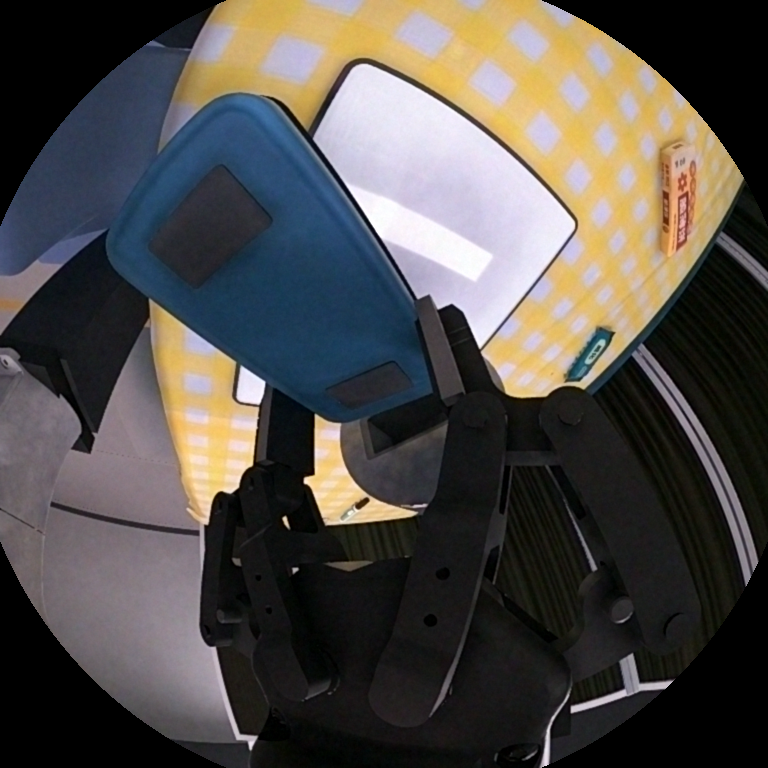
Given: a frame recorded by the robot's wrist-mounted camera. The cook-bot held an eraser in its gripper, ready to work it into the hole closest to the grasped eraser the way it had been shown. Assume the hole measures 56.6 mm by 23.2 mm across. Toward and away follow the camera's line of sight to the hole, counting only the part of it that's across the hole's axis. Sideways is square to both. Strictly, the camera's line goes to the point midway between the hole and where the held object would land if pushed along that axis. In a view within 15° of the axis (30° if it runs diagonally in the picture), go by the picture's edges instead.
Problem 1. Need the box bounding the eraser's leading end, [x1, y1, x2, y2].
[344, 347, 444, 425]

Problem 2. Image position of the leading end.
[389, 386]

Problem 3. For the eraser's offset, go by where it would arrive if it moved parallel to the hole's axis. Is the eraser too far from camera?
No

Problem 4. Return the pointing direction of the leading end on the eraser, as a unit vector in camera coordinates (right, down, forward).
[0.46, 0.46, 0.76]

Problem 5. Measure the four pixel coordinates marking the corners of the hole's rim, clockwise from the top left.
[366, 419], [453, 373], [471, 407], [374, 454]

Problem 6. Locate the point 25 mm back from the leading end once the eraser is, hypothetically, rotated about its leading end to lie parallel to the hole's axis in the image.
[358, 354]

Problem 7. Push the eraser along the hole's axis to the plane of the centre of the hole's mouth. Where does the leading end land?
[419, 418]

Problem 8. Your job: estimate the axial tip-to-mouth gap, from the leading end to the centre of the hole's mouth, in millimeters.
34.8

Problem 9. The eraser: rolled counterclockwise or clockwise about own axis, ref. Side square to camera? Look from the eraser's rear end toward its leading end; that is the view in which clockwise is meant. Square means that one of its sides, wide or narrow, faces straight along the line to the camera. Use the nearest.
Clockwise

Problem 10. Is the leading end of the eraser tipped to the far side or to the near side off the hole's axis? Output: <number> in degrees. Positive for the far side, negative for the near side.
1

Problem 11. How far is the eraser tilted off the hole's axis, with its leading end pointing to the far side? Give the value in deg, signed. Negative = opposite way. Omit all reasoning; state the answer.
1

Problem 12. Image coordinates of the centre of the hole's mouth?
[414, 414]

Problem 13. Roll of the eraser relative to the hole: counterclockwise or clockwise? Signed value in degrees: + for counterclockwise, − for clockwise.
-8
